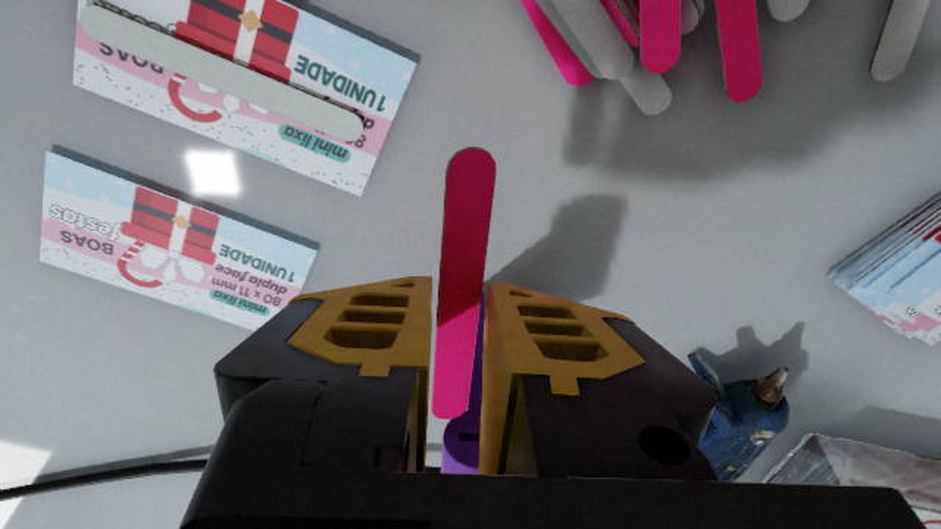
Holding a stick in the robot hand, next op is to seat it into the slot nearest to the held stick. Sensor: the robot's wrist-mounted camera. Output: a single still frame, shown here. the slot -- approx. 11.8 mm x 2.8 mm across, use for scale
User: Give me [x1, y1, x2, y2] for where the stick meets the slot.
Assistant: [350, 330, 520, 500]
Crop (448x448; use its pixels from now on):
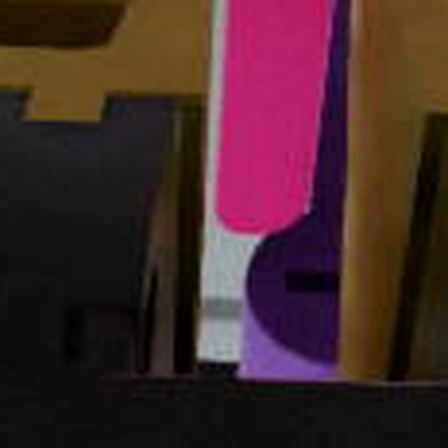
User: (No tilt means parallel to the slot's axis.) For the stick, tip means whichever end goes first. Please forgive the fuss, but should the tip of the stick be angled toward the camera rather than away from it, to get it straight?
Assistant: No
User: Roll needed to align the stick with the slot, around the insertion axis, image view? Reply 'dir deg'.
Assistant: cw 12.2
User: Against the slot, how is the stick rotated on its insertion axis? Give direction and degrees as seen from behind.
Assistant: Anticlockwise 12.2°
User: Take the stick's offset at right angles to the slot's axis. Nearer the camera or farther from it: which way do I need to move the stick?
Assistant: Farther from it.
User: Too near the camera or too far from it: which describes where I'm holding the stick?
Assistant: Too near the camera.
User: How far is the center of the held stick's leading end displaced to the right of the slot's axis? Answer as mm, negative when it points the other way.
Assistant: -9.2
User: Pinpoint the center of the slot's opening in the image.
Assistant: (338,283)
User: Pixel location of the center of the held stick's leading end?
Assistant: (258,231)
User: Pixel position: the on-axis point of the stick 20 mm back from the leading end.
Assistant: (271,96)
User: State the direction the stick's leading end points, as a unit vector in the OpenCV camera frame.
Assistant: [-0.08, 0.80, 0.59]
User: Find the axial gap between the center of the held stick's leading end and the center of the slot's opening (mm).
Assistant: 12.6
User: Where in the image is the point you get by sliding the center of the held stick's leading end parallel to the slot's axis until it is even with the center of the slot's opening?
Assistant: (253,304)
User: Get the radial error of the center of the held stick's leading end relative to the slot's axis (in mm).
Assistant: 9.9
